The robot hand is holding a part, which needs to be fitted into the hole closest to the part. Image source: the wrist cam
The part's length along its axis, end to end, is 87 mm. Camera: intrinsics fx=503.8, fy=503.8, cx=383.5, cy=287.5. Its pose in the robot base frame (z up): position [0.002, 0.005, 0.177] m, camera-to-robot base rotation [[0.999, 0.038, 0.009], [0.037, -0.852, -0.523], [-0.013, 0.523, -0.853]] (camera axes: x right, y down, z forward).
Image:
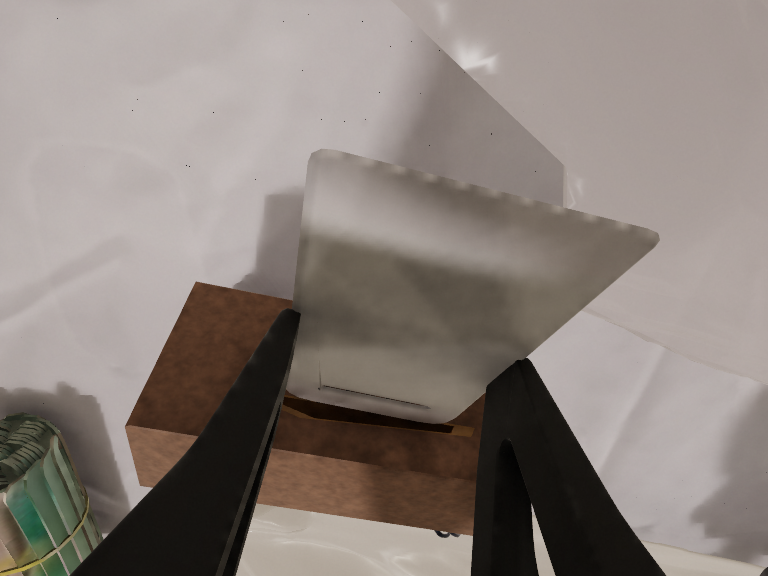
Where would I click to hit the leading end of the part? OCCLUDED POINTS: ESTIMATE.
(365, 411)
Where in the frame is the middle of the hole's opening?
(368, 419)
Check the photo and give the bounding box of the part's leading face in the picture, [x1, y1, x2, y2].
[297, 396, 430, 425]
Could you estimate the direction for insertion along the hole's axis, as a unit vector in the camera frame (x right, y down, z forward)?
[-0.21, 0.70, 0.68]
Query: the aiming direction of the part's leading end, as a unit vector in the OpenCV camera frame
[-0.21, 0.49, 0.84]
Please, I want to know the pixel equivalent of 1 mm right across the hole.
3.8
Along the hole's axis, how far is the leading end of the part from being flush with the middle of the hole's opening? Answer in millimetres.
2.7 mm
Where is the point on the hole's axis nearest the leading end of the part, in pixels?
(370, 413)
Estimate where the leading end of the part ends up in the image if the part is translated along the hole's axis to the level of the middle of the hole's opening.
(363, 416)
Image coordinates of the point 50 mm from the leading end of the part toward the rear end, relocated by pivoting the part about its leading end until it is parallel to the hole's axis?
(414, 271)
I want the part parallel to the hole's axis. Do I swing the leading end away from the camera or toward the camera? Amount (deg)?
Toward, 14.8 degrees
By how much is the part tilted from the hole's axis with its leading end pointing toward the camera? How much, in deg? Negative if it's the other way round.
-14.8
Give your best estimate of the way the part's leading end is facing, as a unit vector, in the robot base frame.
[-0.18, -0.87, -0.46]
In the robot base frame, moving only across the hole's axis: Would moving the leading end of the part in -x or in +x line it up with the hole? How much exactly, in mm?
+x, 1.4 mm
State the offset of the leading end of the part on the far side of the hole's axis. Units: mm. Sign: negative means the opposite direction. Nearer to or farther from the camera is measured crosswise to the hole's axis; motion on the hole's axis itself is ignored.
0.2
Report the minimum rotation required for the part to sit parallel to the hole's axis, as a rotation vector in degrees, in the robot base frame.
[-15, 3, 1]
